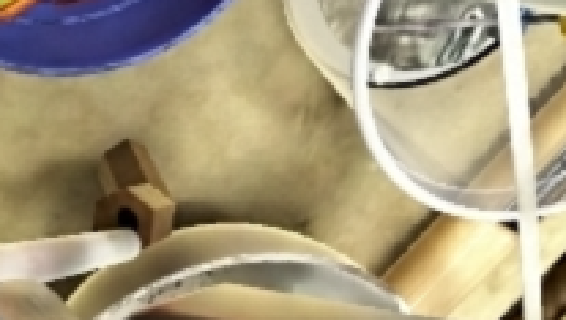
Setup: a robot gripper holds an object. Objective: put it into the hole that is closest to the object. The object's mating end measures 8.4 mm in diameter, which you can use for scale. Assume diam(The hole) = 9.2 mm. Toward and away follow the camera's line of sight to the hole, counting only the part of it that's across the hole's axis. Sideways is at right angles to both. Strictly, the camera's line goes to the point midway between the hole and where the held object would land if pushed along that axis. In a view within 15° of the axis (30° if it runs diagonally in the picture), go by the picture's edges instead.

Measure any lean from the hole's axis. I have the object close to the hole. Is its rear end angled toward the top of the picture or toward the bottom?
Top
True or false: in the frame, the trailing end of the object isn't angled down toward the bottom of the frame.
True
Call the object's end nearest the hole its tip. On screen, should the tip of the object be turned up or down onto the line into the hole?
up
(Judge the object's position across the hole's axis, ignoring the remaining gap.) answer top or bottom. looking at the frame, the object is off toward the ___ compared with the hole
bottom
